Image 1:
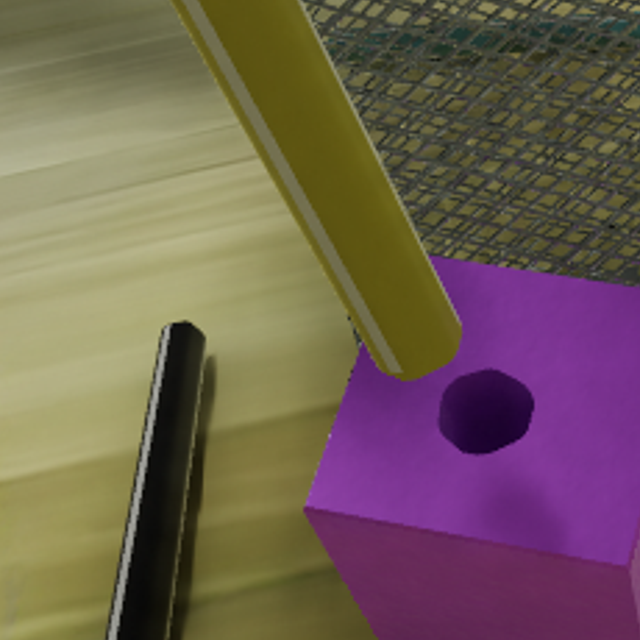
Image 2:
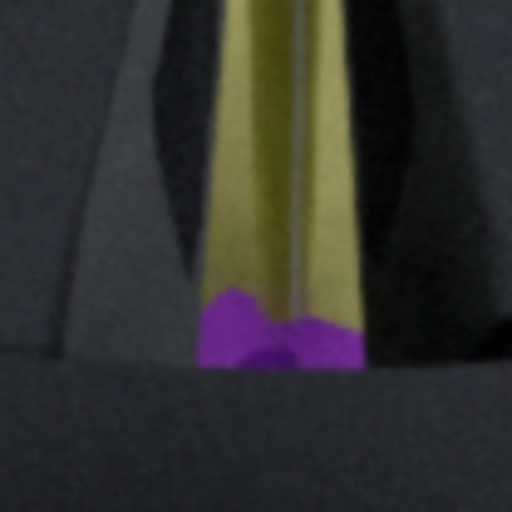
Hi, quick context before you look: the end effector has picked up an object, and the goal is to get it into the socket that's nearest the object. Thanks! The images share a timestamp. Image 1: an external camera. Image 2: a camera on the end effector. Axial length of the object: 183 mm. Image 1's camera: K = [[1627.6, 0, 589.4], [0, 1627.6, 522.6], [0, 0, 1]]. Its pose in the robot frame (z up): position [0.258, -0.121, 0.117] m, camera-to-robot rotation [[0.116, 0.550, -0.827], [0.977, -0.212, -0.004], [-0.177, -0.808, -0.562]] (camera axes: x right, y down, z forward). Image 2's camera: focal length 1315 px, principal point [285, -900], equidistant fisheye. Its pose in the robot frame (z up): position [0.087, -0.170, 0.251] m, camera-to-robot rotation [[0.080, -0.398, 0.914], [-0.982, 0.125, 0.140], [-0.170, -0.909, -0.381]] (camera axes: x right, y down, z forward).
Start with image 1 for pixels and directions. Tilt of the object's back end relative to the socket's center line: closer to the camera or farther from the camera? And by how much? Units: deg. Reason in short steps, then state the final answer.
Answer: Leading end at [420, 346]
30 mm back along its center line: [259, 44]
If it were straight, that would be at [332, 102]
The difference has a component of 92.1 px farther from the camera
At about 11.45 px/mm, that's 92.1 / 11.45 = 8.0 mm
Its back end leans asin(8.0 / 30) = 15° that way, so its leading end points closer to the camera
Answer: farther, 15°
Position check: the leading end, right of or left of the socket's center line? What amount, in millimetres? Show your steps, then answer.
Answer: Leading end at [420, 346], socket at [485, 411]
Gap along the axis ≈ 13.9 mm
Pushed straight in, it lands at [449, 428]
Its miss has a component of 39.1 px left
Scale that way ≈ 11.22 px/mm
Offset = 39.1 / 11.22 = 3.5 mm
Answer: left, 3.5 mm
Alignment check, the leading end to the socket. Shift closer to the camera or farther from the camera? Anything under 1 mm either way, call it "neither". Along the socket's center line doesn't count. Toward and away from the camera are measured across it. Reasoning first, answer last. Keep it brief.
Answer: Image 1: leading end at [420, 346], socket at [485, 411]
Image 2: leading end at [283, 302], socket at [269, 366]
Let g be the gap along the axis, d the offset away from image 1's camera, and s the offset to the right in image 1
s ≈ -3.5 mm
In image 1 it looks 6.6 mm out along the axis: 0.51 g + 0.86 d + 0.02 s = 6.6
In image 2 it looks 9.4 mm out along the axis: 0.68 g - 0.72 d + 0.12 s = 9.4
Solving: g = 13.9 mm, d = -0.5 mm
Answer: neither
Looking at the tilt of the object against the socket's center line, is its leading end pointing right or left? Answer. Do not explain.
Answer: right
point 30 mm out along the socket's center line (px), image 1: [421, 208]
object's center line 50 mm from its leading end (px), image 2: [284, 101]
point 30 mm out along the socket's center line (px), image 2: [243, 227]
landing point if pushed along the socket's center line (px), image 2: [294, 362]
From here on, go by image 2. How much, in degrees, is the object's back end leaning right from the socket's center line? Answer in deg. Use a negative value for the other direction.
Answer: 4
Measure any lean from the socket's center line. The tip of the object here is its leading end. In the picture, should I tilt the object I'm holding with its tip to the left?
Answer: No
